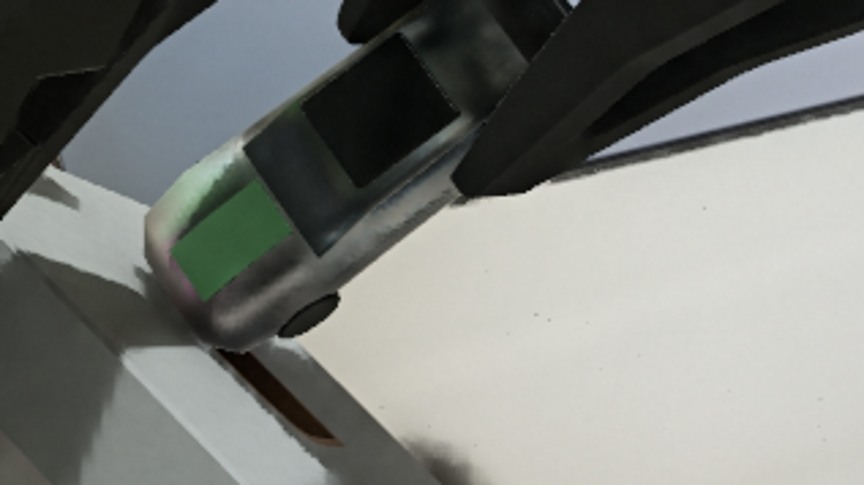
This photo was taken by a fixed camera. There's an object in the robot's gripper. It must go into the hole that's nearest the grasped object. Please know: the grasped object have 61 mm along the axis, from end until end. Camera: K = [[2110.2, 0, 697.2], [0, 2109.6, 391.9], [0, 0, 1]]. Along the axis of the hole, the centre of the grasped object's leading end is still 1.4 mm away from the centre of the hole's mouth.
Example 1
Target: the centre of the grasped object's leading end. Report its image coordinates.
(174, 299)
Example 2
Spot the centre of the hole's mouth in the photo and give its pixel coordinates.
(252, 370)
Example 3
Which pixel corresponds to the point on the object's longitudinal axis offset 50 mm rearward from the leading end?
(500, 58)
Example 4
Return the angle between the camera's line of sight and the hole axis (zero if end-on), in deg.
78°
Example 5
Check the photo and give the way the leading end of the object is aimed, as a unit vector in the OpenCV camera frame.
[-0.80, 0.59, 0.01]
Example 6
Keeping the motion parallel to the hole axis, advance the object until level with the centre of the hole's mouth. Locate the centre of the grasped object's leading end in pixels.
(167, 308)
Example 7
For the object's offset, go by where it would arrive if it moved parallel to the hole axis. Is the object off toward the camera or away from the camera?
toward the camera
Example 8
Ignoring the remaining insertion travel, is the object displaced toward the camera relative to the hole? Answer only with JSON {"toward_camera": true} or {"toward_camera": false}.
{"toward_camera": true}
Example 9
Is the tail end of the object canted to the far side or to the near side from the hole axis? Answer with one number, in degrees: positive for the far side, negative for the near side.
1
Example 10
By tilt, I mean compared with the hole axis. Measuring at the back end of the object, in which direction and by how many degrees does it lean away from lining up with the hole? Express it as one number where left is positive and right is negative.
-12°
